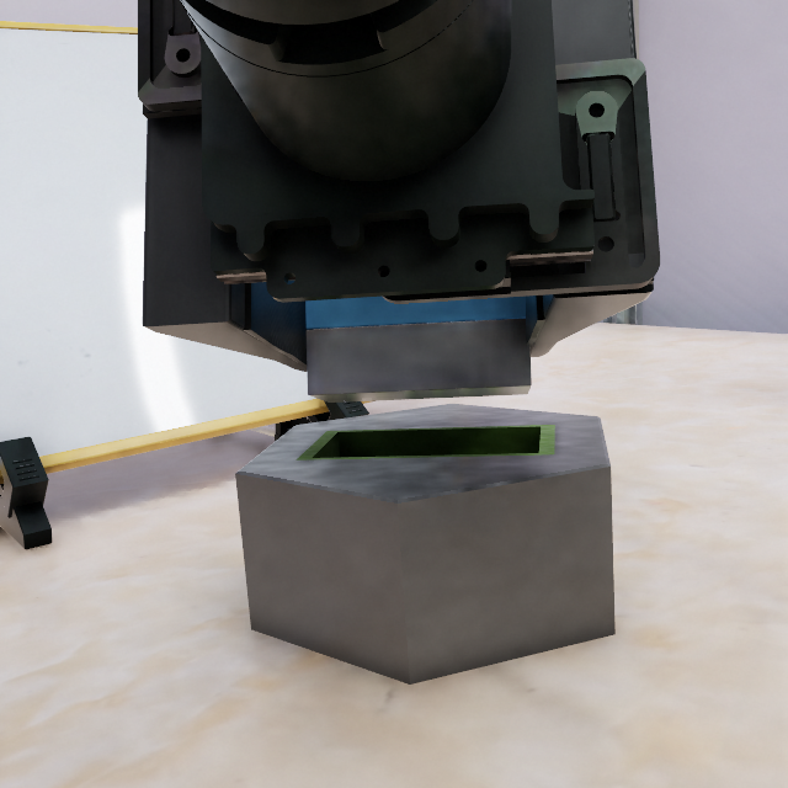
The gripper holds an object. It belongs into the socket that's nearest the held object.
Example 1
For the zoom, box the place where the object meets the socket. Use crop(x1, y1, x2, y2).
crop(220, 170, 660, 610)
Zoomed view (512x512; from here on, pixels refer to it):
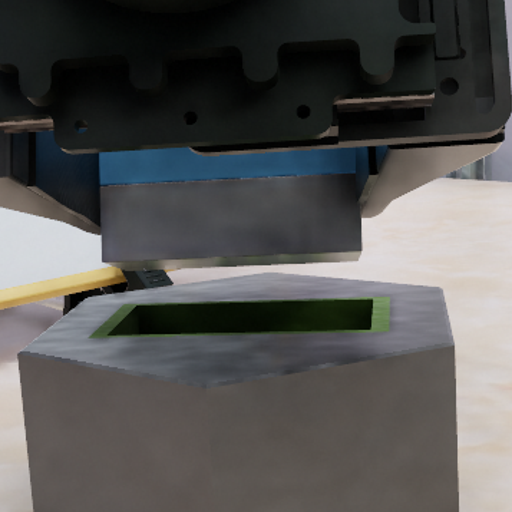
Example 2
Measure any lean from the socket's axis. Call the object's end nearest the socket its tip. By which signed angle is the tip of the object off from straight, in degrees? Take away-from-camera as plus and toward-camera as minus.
-15°
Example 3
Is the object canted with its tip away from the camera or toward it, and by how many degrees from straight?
Tip toward the camera, 15°
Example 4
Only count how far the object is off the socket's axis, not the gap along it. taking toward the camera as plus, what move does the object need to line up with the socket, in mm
+5 mm
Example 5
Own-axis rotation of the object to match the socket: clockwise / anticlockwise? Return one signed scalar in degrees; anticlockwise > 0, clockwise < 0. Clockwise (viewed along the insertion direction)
-4
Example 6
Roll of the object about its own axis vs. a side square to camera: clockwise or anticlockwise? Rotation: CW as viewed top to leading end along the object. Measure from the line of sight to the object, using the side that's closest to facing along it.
clockwise
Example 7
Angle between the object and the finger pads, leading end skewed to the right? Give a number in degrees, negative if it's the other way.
-1
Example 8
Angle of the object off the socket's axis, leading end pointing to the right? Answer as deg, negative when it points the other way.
-1
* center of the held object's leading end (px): (235, 262)
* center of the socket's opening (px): (244, 316)
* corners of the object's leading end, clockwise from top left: (101, 262), (362, 251), (358, 261), (125, 271)
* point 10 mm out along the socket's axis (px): (242, 278)
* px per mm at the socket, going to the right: 3.9
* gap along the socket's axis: 13 mm
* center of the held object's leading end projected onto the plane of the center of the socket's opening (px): (238, 312)
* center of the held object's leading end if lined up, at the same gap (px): (241, 265)
